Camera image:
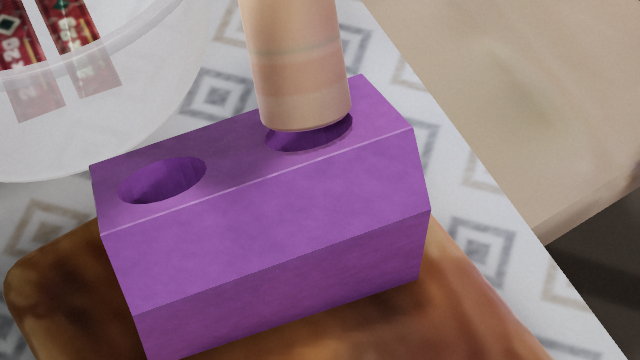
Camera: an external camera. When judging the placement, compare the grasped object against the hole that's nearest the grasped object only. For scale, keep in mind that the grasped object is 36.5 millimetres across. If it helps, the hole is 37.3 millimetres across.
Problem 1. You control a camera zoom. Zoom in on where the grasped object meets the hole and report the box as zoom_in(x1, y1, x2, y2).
zoom_in(190, 0, 450, 260)
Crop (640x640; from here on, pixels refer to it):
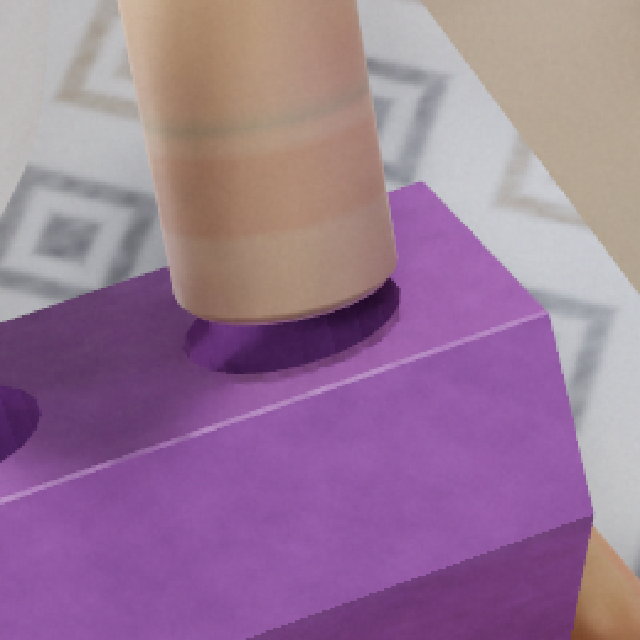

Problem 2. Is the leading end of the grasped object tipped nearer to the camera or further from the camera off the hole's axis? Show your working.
Leading end at (288, 291)
30 mm back along its center line: (257, 114)
If it were straight, that would be at (242, 124)
The difference has a component of 7.5 px further from the camera
At about 2.17 px/mm, that's 7.5 / 2.17 = 3.5 mm
Its tail end leans asin(3.5 / 30) = 7° that way, so its leading end points nearer to the camera
Answer: Nearer

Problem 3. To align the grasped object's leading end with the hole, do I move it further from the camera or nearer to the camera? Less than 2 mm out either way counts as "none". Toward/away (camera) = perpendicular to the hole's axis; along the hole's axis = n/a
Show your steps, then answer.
Leading end at (288, 291), hole at (291, 318)
Gap along the axis ≈ 8.4 mm
Pushed straight in, it lands at (301, 336)
Its miss has a component of 20.2 px nearer to the camera
Scale that way ≈ 2.51 px/mm
Offset = 20.2 / 2.51 = 8.0 mm
Answer: Further
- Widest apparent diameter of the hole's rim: 223 px
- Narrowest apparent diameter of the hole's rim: 92 px
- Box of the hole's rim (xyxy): [184, 267, 399, 373]
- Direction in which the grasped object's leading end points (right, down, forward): [0.16, 0.92, 0.35]
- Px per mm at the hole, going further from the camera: 2.5
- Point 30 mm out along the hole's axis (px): (246, 156)
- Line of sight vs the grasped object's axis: 73 deg
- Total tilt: 8 deg
